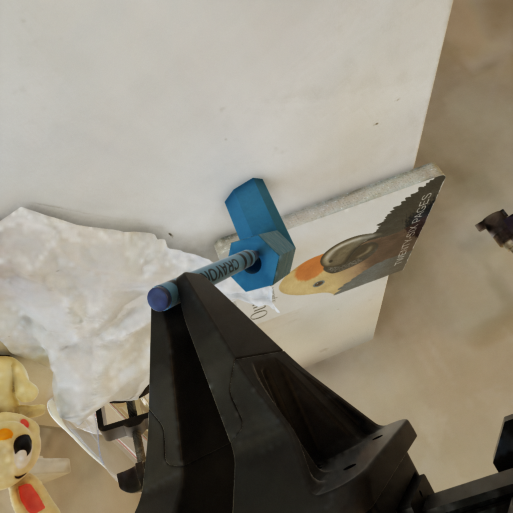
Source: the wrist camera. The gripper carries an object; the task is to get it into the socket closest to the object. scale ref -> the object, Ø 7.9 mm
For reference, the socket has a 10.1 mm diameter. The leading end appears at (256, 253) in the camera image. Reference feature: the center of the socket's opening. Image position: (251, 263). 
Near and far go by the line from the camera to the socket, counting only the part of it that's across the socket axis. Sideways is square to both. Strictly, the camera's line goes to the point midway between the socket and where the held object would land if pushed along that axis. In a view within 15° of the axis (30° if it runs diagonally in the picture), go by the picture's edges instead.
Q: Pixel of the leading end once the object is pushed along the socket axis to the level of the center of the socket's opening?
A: (257, 253)
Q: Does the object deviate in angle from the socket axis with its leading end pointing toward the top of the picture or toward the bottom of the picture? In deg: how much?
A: 1° up
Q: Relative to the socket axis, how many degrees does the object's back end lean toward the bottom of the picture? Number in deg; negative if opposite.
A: +1
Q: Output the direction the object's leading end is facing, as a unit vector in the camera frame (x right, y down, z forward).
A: [0.34, -0.16, 0.93]
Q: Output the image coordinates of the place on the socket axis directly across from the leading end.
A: (251, 263)
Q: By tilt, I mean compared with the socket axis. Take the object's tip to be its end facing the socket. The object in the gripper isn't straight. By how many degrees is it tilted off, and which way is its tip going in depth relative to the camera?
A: 3°, tip toward the camera
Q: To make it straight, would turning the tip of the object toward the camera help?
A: No
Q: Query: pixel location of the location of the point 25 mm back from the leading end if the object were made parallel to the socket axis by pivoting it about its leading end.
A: (239, 260)
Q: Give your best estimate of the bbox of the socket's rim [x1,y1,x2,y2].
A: [241, 253, 261, 273]
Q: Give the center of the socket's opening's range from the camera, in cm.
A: 20.1 cm
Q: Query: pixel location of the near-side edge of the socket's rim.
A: (260, 260)
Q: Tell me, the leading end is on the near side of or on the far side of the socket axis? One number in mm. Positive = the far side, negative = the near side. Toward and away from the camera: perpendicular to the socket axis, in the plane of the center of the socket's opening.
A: -4.6
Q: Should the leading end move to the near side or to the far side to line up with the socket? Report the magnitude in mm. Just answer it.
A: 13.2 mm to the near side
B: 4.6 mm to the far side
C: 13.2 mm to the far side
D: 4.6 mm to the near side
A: B
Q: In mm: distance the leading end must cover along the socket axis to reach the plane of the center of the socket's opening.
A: 0.8 mm
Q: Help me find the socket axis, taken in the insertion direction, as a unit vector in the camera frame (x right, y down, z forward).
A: [0.30, -0.12, 0.95]
